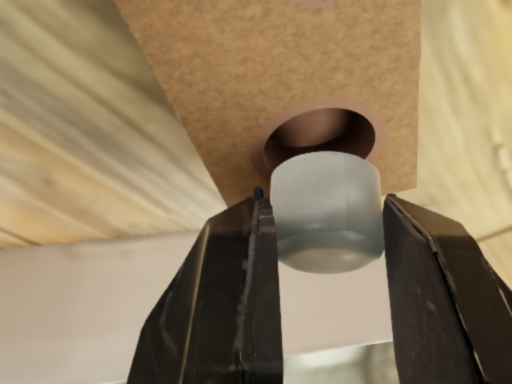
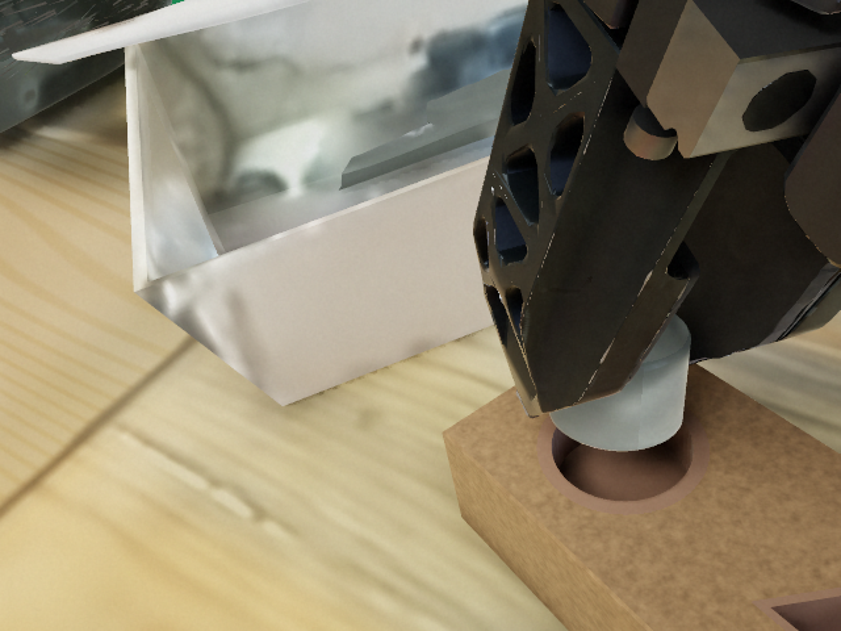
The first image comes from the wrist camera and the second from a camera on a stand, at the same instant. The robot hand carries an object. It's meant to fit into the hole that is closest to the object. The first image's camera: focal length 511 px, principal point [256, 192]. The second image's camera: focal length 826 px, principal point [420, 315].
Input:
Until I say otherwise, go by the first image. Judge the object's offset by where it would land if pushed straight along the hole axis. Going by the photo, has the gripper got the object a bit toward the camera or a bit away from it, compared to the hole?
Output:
A bit away from the camera, 2 mm.
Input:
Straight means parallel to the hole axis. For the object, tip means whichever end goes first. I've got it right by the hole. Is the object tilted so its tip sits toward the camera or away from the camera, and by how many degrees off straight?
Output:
Tip toward the camera, 6°
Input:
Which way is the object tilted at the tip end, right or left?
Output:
Right
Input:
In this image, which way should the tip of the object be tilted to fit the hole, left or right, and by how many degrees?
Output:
Left, 11 degrees
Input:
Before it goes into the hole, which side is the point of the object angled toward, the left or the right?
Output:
It's angled toward the right.
